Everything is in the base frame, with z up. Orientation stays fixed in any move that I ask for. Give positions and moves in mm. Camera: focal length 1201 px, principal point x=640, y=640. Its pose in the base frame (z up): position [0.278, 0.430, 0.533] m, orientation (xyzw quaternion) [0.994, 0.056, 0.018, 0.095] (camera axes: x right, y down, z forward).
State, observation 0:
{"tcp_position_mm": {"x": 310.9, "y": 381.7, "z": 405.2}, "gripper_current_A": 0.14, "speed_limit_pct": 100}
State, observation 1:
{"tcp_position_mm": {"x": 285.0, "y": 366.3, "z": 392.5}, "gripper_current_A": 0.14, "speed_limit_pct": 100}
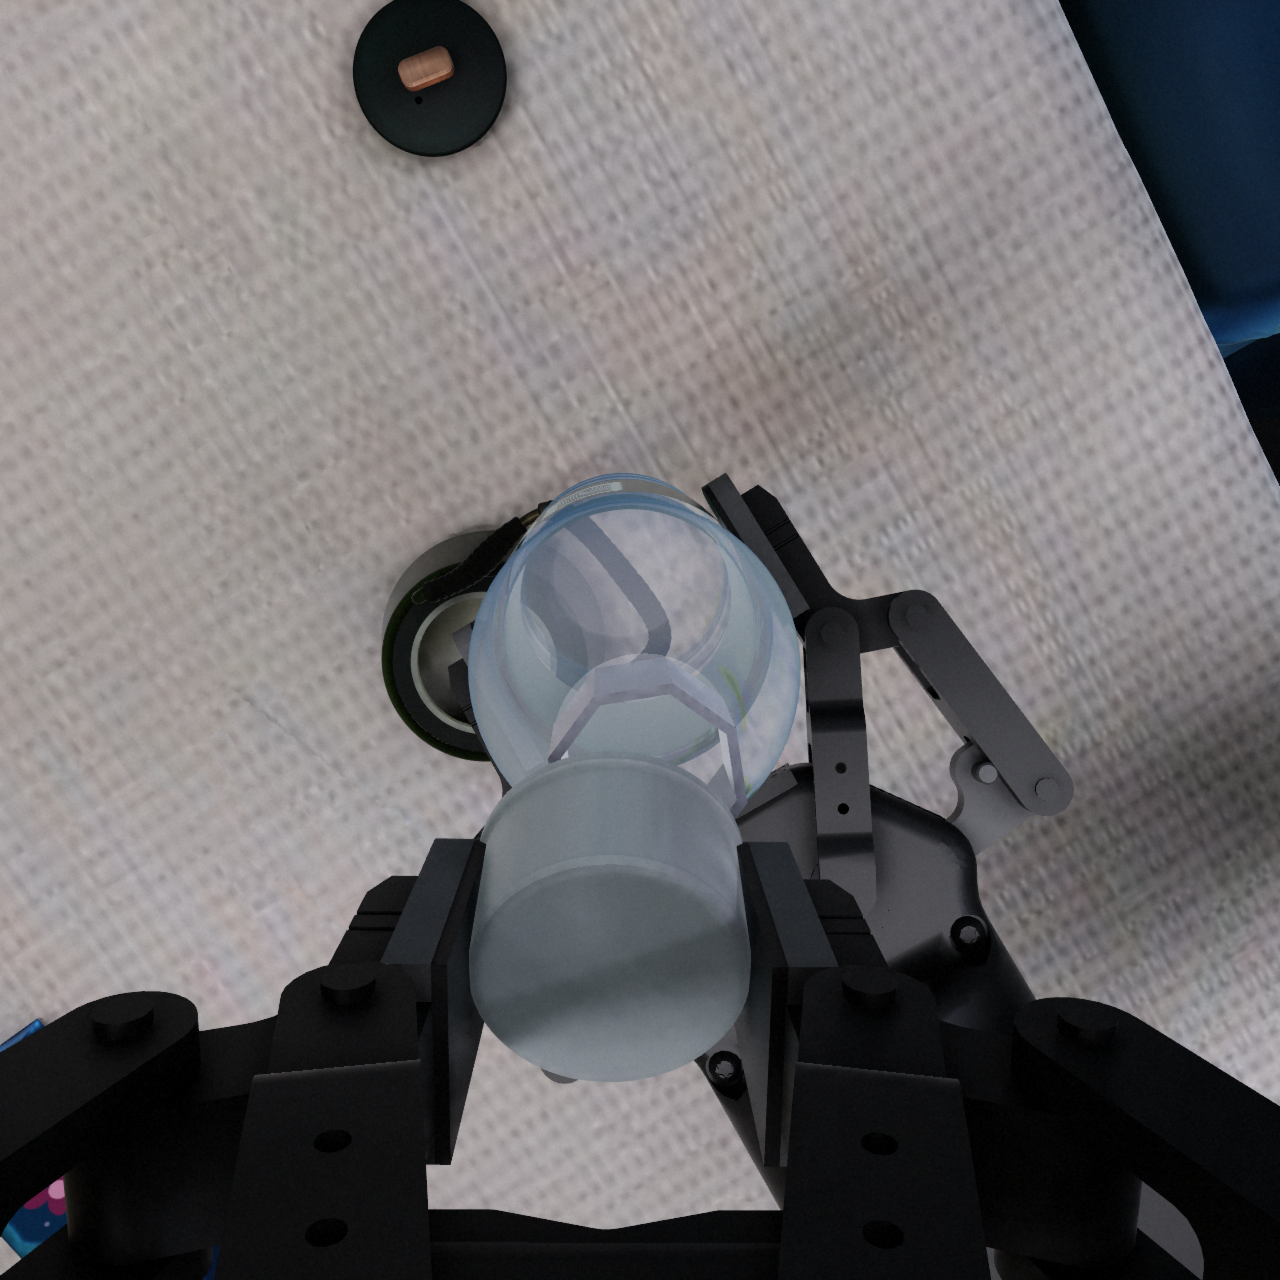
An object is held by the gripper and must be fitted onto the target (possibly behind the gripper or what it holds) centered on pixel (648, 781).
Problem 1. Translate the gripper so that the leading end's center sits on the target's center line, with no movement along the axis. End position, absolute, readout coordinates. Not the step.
{"x": 288.9, "y": 375.5, "z": 392.5}

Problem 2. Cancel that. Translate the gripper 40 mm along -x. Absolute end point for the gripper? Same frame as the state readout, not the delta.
{"x": 245.0, "y": 366.3, "z": 392.5}

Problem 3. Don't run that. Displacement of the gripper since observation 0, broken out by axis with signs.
{"x": -25.9, "y": -15.4, "z": -12.7}
